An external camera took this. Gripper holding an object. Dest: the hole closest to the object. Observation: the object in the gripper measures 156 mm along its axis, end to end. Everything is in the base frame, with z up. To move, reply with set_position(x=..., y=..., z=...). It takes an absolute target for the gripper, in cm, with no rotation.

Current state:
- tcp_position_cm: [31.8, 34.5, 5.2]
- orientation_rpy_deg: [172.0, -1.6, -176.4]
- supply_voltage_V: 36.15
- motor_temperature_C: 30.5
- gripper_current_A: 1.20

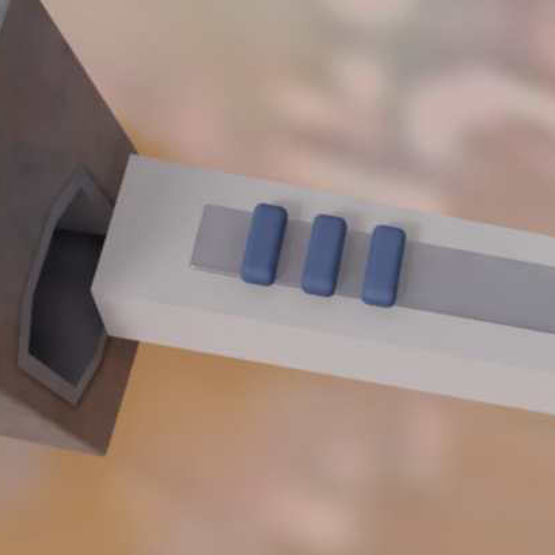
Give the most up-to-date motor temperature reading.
30.5 C
